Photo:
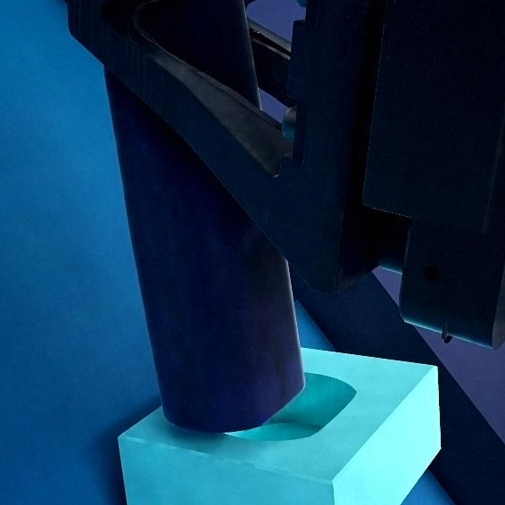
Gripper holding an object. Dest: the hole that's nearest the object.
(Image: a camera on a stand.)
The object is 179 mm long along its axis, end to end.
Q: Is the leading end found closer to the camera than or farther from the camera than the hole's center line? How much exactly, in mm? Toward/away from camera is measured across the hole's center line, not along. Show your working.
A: Leading end at x=235, y=402, hole at x=280, y=403
Gap along the axis ≈ 4.7 mm
Pushed straight in, it lands at x=237, y=421
Its miss has a component of 13.2 px closer to the camera
Scale that way ≈ 1.86 px/mm
Offset = 13.2 / 1.86 = 7.1 mm
So: 7.1 mm closer

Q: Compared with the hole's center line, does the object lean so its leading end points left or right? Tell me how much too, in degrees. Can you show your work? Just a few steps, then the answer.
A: Leading end at x=235, y=402
50 mm back along its center line: x=201, y=195
If it were straight, that would be at x=214, y=195
The difference has a component of 12.8 px left
At about 4.51 px/mm, that's 12.8 / 4.51 = 2.8 mm
Its tail end leans asin(2.8 / 50) = 3° that way, so its leading end points right
So: 3° right

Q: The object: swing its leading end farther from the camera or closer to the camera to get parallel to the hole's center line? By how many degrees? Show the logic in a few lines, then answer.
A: If it were straight, the object would be seen about 65° from end-on
It's seen about 67° from end-on
Its tail end leans 67 - 65 = 2° farther from the camera, so its leading end points closer to the camera
So: 2° farther
